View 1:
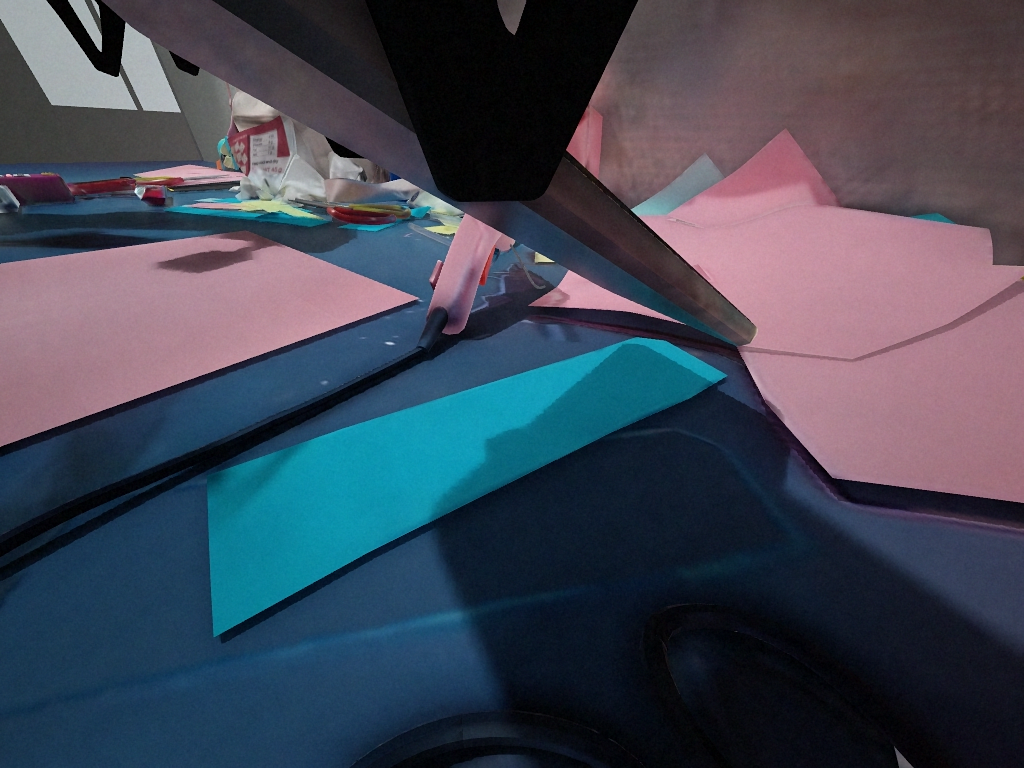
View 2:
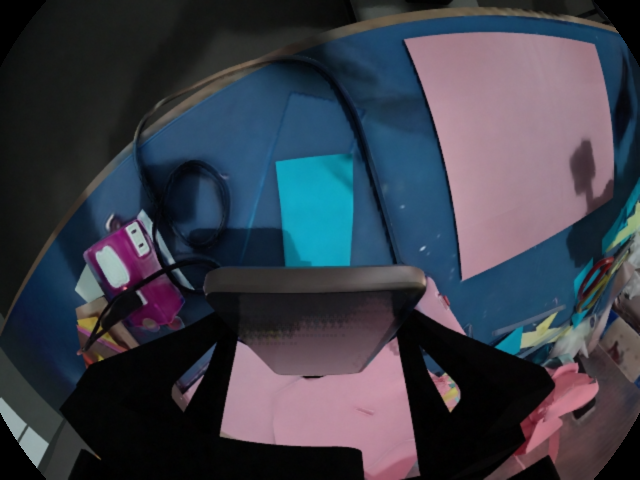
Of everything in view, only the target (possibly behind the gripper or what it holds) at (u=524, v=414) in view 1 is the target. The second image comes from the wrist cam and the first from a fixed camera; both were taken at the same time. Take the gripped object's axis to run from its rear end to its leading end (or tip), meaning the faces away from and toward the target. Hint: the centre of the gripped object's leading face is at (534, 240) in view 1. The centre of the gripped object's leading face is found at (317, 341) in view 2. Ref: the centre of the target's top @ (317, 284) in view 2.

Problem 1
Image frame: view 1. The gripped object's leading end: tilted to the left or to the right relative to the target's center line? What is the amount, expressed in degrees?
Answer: left, 22°
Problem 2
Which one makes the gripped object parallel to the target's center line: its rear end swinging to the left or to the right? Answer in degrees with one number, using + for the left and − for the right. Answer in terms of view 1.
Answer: +22
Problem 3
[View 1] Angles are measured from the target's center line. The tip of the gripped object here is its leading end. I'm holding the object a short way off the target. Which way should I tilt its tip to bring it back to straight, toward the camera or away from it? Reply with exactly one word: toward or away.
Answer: away
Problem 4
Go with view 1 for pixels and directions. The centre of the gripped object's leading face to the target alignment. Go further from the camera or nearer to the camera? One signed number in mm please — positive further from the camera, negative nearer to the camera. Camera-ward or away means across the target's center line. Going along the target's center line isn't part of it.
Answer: 0
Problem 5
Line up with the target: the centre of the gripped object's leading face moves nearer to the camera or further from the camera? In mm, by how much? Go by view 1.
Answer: 0 mm
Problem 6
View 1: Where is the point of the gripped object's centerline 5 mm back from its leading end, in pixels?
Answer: (541, 222)
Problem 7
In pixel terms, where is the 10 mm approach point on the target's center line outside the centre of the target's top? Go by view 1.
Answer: (525, 394)
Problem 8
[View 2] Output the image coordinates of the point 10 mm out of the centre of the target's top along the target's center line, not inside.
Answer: (317, 291)
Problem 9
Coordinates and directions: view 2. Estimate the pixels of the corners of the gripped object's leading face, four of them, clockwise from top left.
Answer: (202, 263), (428, 258), (360, 364), (277, 366)
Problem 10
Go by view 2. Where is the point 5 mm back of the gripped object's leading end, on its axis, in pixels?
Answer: (317, 349)
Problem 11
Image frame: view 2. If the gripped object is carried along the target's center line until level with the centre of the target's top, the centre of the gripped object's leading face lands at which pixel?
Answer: (317, 284)
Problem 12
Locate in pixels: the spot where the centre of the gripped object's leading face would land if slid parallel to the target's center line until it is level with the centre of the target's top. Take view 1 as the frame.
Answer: (523, 414)
